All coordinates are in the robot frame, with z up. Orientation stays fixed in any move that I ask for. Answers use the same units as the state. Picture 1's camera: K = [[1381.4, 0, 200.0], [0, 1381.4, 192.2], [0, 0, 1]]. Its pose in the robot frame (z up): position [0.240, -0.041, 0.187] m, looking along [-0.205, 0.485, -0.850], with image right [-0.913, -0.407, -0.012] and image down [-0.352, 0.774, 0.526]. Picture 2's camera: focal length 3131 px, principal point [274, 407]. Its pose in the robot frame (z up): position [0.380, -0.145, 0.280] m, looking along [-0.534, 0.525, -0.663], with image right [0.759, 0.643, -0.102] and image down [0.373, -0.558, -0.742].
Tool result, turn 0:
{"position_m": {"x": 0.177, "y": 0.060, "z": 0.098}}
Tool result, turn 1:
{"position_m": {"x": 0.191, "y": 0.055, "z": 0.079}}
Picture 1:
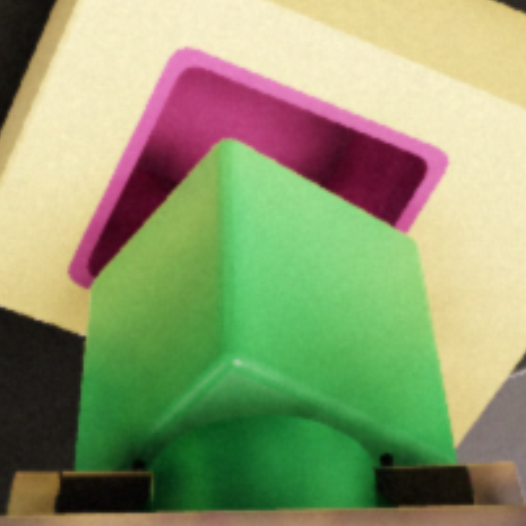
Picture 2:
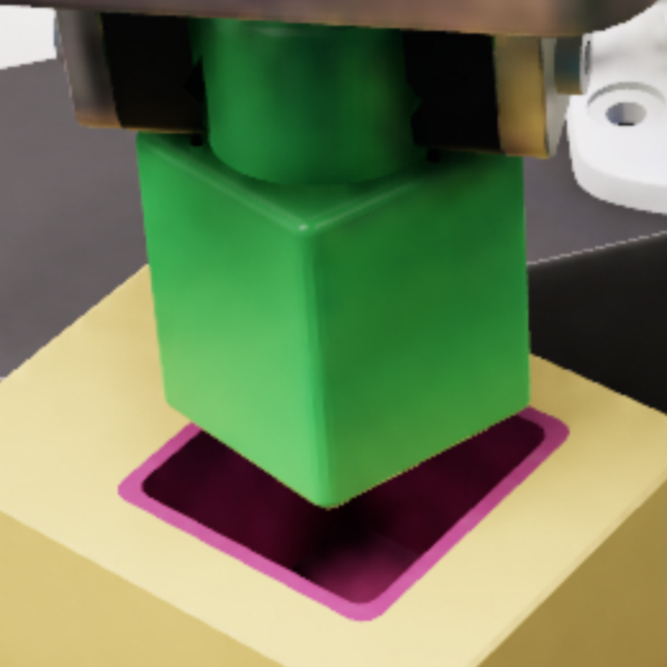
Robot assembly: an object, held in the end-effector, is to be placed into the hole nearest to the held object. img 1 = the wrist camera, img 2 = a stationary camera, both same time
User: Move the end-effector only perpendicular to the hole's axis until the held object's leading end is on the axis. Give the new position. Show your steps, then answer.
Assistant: Now at {"x": 0.191, "y": 0.055, "z": 0.079}
Move by {"x": 0.001, "y": -0.003, "z": 0.000}
x: 0.191 + 0.001 = 0.192
y: 0.055 - 0.003 = 0.052
z: 0.079 + 0.000 = 0.079
Final answer: {"x": 0.192, "y": 0.052, "z": 0.079}
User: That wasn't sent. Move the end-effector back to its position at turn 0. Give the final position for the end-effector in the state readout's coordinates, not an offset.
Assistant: {"x": 0.177, "y": 0.060, "z": 0.098}
